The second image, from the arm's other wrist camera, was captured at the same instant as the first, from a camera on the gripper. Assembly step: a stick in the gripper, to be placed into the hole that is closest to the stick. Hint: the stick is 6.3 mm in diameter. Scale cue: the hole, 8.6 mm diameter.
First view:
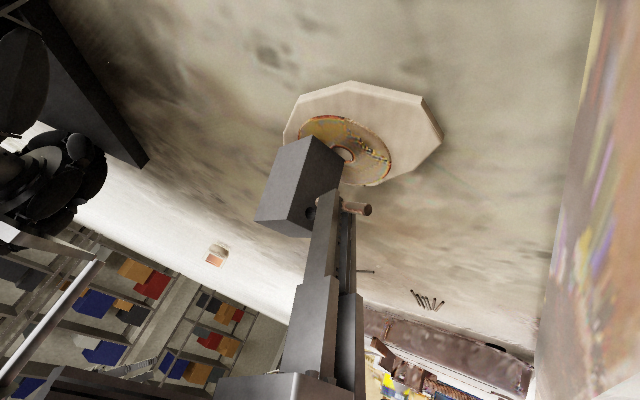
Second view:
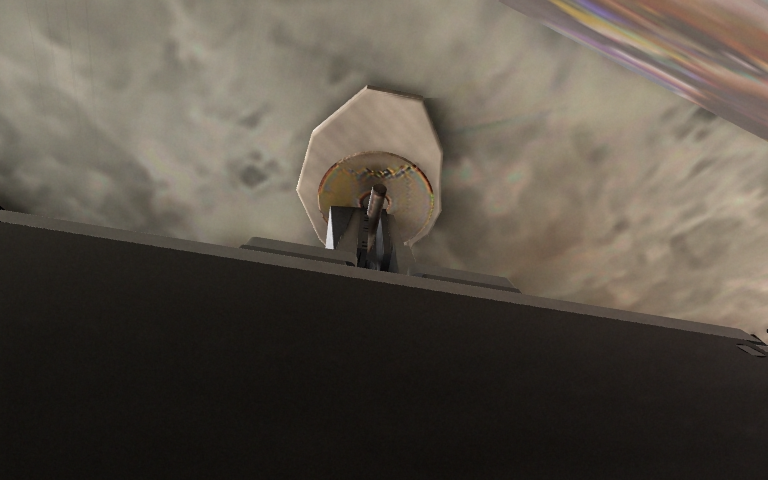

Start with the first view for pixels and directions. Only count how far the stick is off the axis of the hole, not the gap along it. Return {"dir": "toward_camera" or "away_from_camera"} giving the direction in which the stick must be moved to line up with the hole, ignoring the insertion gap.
{"dir": "toward_camera"}

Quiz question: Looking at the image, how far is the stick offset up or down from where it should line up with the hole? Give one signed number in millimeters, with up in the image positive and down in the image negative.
+7 mm

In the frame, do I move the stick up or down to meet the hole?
down

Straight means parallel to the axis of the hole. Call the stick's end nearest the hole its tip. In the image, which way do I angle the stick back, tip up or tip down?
Tip down

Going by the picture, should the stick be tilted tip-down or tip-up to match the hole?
tip-down

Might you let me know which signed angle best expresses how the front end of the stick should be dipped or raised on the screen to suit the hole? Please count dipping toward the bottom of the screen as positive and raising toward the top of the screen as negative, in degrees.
+9°

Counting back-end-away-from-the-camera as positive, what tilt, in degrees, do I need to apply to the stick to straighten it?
7 degrees

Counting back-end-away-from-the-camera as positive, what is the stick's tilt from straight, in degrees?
-7 degrees

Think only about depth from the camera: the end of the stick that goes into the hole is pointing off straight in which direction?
Away from the camera
